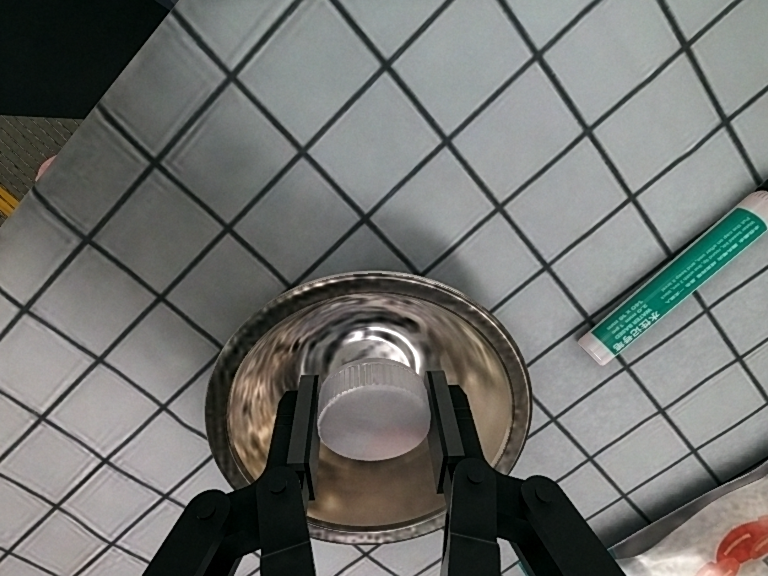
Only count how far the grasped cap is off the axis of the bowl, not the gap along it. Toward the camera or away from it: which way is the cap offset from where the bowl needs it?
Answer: Toward
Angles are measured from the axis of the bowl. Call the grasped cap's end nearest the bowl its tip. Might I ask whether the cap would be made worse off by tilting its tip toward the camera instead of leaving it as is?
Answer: Yes
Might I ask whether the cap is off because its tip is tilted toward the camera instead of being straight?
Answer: Yes
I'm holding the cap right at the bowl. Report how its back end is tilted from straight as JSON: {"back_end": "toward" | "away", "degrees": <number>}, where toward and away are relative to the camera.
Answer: {"back_end": "away", "degrees": 13.5}
